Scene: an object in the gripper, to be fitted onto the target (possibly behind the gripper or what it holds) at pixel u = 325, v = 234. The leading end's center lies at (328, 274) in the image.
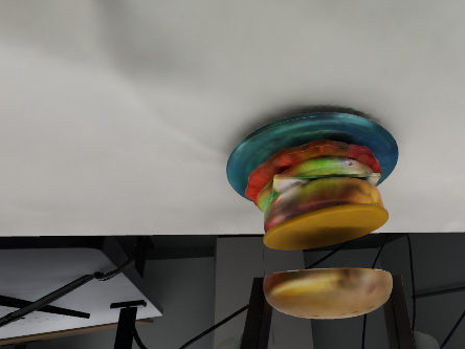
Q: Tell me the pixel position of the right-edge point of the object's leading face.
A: (390, 272)
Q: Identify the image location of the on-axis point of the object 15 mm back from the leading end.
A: (329, 304)
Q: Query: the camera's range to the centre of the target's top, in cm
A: 13.5 cm
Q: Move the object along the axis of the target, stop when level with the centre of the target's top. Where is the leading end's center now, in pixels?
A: (323, 238)
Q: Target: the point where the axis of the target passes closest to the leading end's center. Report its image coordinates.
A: (331, 272)
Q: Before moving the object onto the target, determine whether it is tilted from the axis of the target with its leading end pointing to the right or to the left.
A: Right
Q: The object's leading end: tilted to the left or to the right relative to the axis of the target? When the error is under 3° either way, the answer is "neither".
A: Right
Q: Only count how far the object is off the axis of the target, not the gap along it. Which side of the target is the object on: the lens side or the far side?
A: the far side
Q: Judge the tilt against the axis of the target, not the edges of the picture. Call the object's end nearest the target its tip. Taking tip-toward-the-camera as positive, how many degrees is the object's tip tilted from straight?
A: 2 degrees
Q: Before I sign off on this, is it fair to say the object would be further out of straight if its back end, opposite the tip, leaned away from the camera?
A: Yes
